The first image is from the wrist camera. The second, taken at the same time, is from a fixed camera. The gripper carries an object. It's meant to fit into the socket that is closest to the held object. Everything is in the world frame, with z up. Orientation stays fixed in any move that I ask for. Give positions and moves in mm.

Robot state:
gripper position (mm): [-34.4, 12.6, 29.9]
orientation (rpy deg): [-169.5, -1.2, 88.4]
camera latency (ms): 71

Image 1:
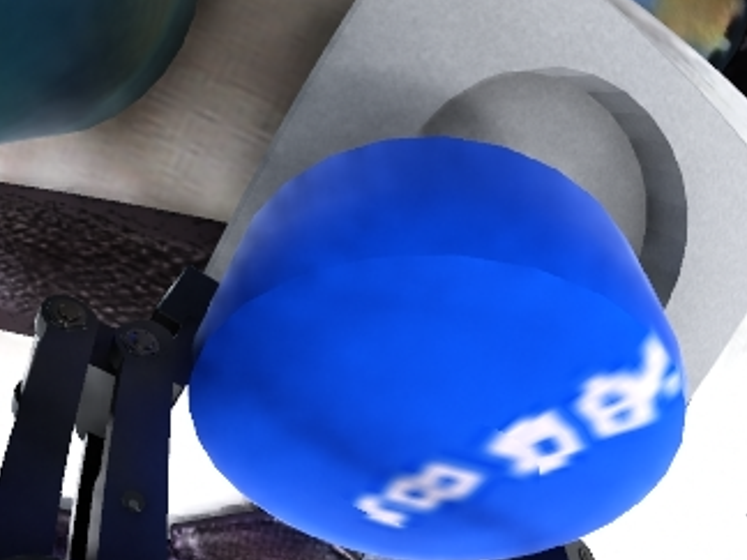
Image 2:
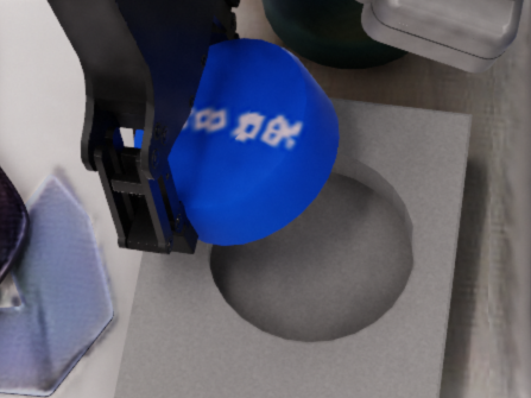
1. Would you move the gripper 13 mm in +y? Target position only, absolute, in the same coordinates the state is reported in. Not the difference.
[-34.4, 25.6, 29.9]
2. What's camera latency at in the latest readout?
71 ms
